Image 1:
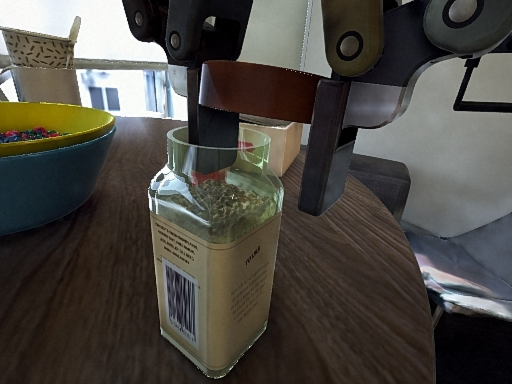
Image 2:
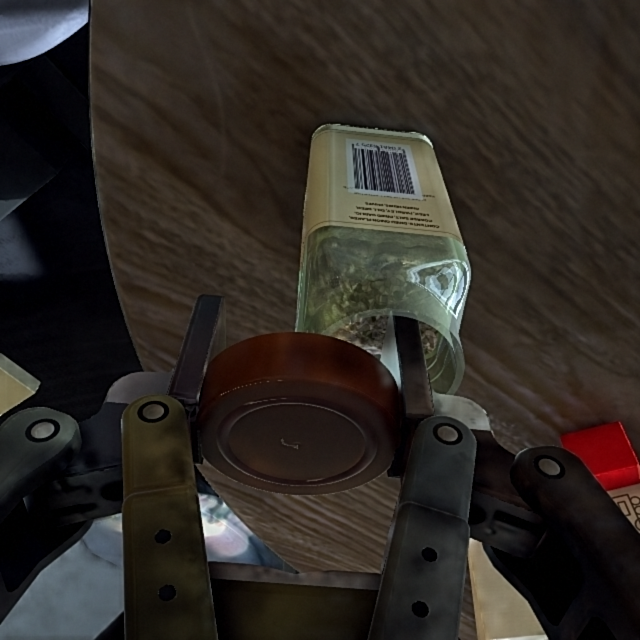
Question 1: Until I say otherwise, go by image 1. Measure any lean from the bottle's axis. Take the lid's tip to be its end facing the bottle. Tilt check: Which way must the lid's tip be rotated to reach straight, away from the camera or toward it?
The tip must be rotated 6.1° away from the camera.
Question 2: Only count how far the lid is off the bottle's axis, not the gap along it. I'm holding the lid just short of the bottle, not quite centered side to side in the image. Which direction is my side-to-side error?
Rightward.
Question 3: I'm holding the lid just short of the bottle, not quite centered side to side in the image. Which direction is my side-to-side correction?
Leftward.
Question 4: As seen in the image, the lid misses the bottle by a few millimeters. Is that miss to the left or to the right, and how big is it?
To the right, 16.1 mm
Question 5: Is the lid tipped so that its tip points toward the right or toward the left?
Its tip points toward the left.
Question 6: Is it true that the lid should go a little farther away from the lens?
Yes
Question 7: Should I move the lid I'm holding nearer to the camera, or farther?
I should move it farther.
